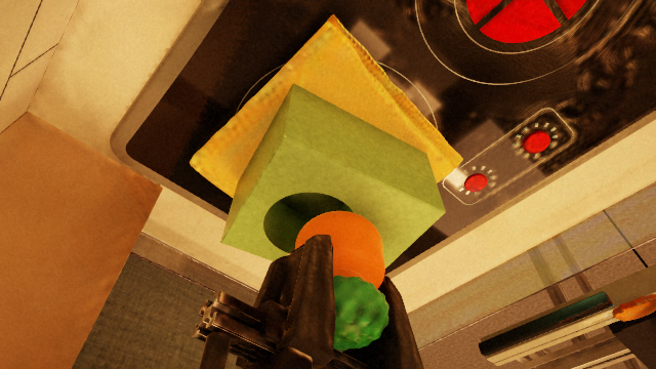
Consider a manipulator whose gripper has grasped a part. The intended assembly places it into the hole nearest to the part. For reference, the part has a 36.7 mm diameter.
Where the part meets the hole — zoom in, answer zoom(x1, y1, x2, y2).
zoom(220, 109, 480, 369)
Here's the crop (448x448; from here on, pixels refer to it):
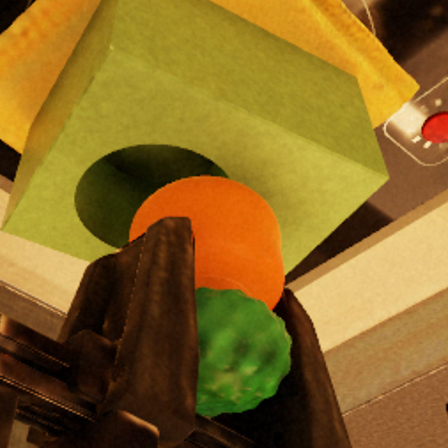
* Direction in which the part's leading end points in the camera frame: [0.00, -0.63, 0.78]
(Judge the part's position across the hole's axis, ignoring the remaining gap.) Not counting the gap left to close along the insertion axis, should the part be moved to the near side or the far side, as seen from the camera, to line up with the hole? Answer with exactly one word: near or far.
near
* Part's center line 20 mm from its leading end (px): (205, 285)
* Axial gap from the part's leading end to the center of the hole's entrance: 1.0 mm
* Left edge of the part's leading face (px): (137, 220)
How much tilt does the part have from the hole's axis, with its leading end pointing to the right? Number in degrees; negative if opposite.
-0.2
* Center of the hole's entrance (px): (156, 205)
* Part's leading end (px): (204, 221)
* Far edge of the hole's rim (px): (156, 257)
